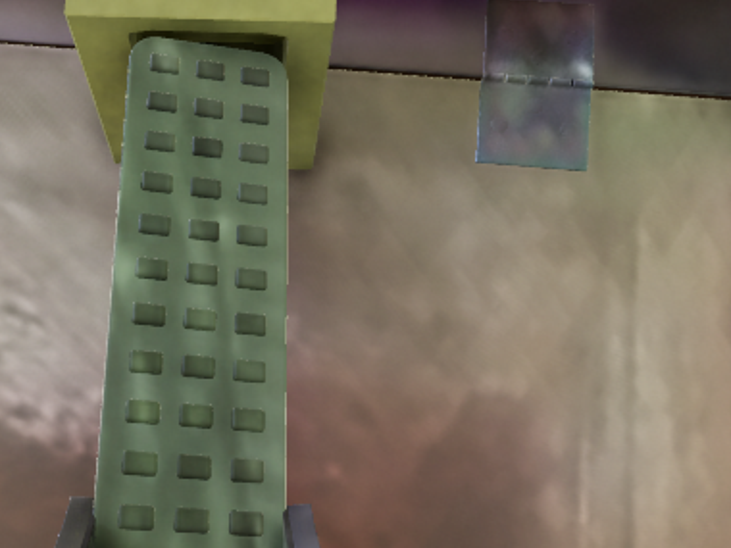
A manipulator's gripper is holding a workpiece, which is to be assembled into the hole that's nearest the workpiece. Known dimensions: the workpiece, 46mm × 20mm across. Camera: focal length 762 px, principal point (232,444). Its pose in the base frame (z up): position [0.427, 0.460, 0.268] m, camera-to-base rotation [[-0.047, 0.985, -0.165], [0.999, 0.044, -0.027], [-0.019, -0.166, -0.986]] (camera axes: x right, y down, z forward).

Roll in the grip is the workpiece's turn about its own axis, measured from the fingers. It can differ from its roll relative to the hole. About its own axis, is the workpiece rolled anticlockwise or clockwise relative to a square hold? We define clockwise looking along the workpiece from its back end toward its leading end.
clockwise

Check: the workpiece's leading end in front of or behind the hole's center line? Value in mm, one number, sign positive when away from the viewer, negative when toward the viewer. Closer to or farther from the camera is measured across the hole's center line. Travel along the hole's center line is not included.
0.2

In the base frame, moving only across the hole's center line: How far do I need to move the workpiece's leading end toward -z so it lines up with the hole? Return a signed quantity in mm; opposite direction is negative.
-0.2

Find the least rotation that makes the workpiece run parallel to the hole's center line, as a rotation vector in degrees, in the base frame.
[0, 7, -1]

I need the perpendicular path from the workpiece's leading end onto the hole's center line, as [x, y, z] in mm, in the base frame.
[0.0, 0.4, 0.2]

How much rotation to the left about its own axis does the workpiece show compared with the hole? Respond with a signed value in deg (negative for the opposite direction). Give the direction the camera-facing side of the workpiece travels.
-10

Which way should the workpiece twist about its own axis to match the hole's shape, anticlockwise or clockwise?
anticlockwise

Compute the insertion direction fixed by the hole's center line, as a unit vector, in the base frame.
[-1.00, 0.00, 0.00]

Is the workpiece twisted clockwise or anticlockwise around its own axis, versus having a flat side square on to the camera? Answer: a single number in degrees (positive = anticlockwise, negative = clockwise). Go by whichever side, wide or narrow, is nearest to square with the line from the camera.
-6

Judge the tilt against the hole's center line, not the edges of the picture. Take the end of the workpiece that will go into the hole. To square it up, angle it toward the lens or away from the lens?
Toward the lens

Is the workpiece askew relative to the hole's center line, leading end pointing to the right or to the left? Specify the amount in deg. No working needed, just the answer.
left, 1°

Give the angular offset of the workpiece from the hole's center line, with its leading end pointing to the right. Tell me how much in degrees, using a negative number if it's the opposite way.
-1

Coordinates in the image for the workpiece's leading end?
(207,65)

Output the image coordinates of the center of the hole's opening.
(209,55)

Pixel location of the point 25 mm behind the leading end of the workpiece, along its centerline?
(204,135)

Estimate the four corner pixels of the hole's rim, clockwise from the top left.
(126,29), (289,34), (285,80), (137,75)

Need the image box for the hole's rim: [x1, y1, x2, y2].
[126, 29, 289, 80]

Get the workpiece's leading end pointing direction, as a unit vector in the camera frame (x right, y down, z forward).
[0.02, -0.96, 0.29]

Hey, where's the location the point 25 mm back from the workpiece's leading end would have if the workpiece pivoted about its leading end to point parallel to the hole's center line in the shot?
(203,142)

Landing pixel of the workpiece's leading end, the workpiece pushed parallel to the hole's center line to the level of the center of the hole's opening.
(208,56)

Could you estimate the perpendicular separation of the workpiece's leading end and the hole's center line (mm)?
0.5 mm
